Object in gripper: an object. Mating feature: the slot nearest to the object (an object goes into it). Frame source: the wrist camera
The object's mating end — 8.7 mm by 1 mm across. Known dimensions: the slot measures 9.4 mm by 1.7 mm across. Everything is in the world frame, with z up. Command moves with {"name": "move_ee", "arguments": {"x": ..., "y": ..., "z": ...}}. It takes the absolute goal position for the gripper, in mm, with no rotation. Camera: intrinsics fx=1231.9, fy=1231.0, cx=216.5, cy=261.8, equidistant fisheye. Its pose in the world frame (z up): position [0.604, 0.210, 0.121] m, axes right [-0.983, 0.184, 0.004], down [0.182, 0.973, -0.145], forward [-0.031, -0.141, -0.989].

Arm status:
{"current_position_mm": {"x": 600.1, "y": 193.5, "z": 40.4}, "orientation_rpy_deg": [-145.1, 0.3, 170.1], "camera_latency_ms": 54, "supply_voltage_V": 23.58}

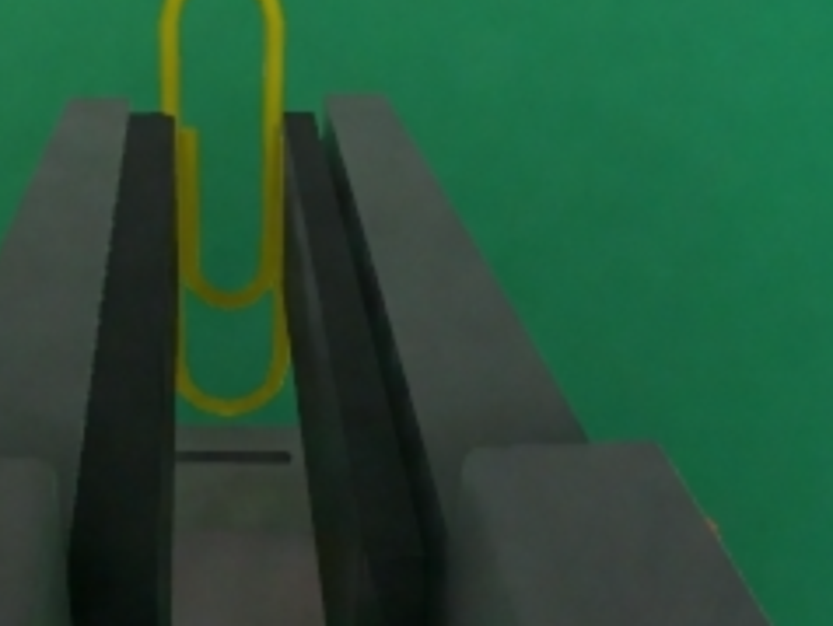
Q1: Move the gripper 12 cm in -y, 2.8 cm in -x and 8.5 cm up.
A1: {"name": "move_ee", "arguments": {"x": 572.1, "y": 73.5, "z": 125.4}}
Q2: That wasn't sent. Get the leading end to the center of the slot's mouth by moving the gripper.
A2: {"name": "move_ee", "arguments": {"x": 600.3, "y": 196.6, "z": 35.2}}
